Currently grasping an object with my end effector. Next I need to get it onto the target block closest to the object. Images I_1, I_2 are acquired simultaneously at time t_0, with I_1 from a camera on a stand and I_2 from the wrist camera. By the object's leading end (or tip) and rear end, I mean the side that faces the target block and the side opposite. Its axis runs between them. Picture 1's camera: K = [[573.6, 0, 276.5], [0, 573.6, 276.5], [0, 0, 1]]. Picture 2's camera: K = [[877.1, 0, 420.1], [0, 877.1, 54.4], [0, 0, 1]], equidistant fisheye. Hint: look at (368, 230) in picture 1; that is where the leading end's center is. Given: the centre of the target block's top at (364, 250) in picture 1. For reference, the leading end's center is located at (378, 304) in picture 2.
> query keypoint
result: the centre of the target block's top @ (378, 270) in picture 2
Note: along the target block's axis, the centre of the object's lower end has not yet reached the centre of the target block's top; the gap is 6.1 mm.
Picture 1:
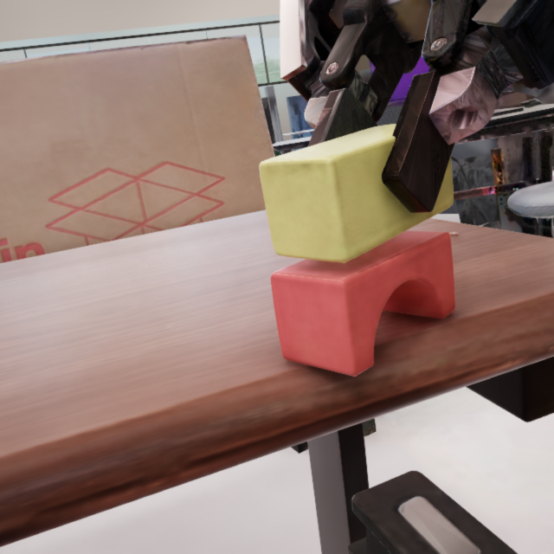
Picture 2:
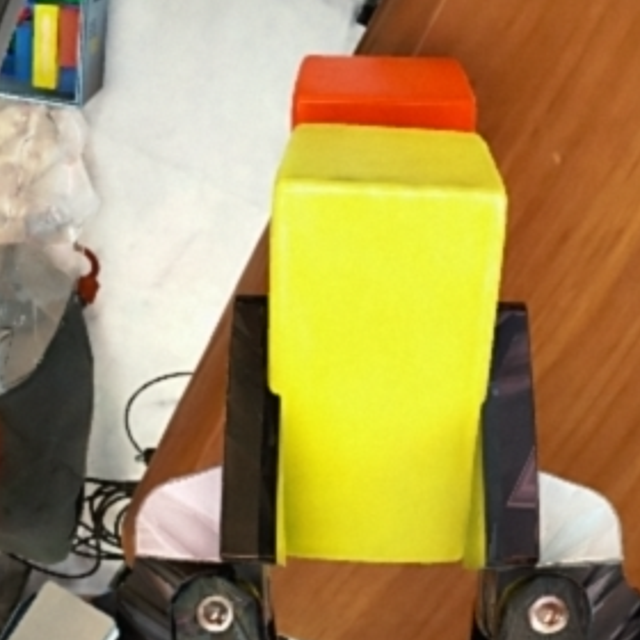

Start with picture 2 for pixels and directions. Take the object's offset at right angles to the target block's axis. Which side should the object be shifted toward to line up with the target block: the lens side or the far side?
the lens side
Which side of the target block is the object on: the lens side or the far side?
the far side
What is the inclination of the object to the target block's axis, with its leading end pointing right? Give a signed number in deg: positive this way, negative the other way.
+1
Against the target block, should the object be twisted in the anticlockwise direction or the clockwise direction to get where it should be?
anticlockwise
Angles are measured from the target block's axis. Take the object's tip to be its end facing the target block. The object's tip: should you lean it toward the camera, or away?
toward
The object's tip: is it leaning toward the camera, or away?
away
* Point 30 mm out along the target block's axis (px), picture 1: (354, 156)
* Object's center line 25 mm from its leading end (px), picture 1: (357, 152)
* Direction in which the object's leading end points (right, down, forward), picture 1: [0.18, 0.93, 0.31]
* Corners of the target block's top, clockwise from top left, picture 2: (288, 95), (478, 100), (455, 413), (292, 412)
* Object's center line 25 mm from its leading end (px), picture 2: (379, 383)
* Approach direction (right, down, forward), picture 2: [-0.07, -0.23, 0.97]
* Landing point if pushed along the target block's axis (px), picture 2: (377, 286)
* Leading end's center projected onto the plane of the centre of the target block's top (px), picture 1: (370, 248)
